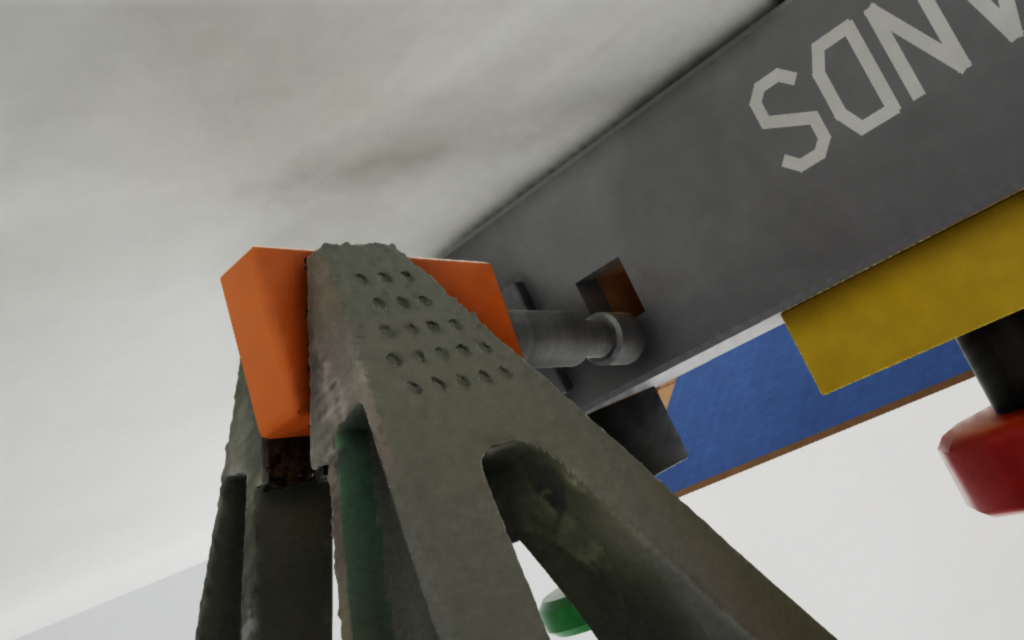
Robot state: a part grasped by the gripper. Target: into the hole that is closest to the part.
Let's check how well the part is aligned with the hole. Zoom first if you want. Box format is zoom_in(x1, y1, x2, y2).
zoom_in(470, 160, 780, 470)
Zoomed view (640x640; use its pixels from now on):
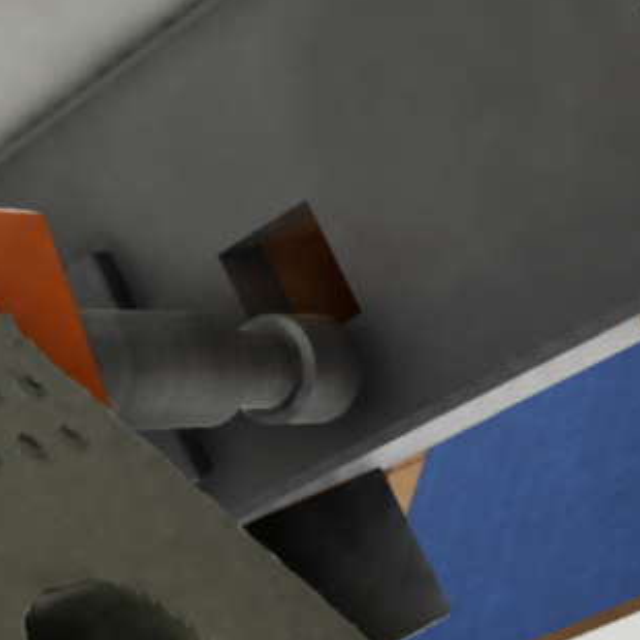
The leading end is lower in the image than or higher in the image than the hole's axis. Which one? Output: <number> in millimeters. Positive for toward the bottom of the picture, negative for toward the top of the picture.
+6.9
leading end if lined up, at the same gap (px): [281, 284]
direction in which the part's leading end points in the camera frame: [0.68, 0.01, 0.73]
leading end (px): [321, 368]
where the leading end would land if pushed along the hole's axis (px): [329, 366]
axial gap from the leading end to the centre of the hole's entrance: 1.0 mm
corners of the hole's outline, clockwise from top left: [218, 254], [306, 198], [362, 312], [271, 364]
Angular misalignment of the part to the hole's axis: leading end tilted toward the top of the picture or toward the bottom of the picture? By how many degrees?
down, 10°
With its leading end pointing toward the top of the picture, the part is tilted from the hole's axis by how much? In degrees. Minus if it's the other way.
-10
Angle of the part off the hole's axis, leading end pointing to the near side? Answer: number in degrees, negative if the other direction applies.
+1
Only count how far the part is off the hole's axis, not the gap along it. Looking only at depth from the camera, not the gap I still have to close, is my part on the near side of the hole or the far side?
It's on the near side.
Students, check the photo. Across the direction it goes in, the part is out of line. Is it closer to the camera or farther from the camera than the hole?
Closer
